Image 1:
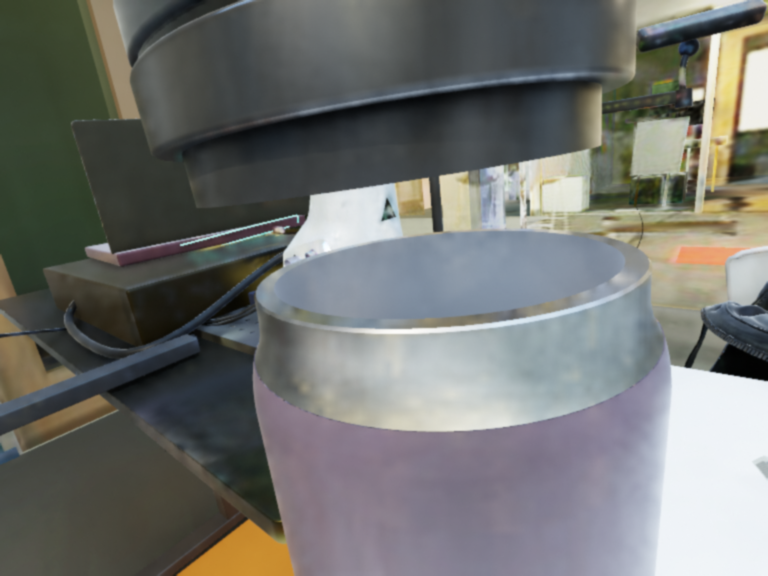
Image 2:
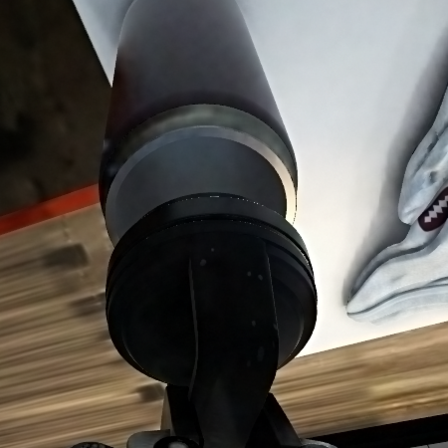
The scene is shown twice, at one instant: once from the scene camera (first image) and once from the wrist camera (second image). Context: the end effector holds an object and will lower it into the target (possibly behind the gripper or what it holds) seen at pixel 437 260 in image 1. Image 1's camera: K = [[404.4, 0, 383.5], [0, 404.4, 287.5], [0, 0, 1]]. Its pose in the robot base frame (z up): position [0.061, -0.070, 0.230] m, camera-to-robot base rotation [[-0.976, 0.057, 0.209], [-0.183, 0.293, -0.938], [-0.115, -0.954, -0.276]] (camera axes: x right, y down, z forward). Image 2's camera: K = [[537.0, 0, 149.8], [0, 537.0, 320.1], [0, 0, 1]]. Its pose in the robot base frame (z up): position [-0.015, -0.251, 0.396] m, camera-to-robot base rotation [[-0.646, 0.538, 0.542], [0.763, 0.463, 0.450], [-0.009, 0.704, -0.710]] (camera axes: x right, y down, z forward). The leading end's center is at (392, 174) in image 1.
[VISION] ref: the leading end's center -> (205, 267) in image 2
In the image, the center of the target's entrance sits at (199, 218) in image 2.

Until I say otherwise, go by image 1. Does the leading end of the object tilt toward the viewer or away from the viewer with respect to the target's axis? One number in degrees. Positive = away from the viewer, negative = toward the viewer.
1.0
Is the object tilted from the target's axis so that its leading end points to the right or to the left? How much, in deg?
Right, 1.9°
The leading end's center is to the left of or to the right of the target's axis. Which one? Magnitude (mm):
Left, 7.5 mm
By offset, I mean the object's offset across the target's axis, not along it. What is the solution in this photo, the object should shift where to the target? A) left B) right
B
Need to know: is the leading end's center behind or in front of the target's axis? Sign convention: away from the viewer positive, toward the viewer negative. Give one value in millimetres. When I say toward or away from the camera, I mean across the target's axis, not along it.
-7.4
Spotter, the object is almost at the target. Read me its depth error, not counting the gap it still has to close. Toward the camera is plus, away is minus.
+7.4 mm
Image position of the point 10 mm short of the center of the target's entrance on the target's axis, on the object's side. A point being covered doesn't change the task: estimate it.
(434, 213)
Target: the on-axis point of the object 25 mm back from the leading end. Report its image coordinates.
(371, 24)
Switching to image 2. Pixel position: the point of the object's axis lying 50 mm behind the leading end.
(214, 366)
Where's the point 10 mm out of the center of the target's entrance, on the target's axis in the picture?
(201, 232)
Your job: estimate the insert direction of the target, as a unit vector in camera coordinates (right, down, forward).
[0.01, -0.70, 0.71]
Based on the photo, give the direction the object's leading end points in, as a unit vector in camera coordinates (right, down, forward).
[0.01, -0.73, 0.68]
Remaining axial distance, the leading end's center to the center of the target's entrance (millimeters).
19.0 mm
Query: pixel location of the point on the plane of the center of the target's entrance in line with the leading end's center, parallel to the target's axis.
(203, 238)
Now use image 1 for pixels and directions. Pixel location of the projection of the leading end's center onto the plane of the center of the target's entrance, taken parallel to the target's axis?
(402, 271)
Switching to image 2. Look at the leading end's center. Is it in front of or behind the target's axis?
Behind
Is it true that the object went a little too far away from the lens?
Yes
